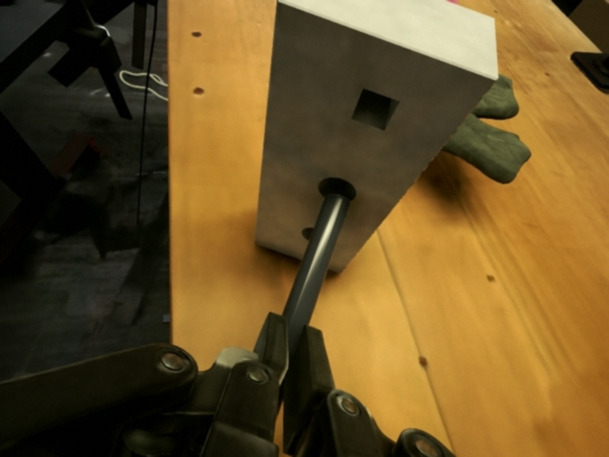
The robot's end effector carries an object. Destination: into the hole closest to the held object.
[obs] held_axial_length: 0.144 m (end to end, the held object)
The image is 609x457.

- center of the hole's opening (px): (336, 190)
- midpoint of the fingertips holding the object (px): (286, 343)
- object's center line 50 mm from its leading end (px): (300, 308)
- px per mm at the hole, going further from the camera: 1.4
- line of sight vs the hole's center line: 51°
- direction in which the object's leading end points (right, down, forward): [0.33, -0.90, 0.28]
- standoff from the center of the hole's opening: 2.9 mm
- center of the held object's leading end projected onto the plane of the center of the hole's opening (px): (340, 192)
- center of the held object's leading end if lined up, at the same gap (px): (335, 195)
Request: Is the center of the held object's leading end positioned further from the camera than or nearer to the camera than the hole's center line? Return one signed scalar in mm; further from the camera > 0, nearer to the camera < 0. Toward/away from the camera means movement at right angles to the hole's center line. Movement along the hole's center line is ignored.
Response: +0.7
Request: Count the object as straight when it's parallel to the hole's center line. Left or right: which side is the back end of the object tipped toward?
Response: Left
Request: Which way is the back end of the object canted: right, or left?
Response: It's canted left.
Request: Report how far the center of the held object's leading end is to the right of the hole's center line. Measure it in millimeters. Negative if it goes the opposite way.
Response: +1.6
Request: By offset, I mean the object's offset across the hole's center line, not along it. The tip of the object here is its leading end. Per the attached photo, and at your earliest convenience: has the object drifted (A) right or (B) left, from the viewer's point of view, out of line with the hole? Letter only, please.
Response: A
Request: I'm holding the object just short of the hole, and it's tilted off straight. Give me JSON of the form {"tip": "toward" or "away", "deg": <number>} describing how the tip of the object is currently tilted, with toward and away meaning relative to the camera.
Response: {"tip": "toward", "deg": 14}
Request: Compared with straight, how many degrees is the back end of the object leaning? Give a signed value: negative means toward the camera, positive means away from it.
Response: +14°
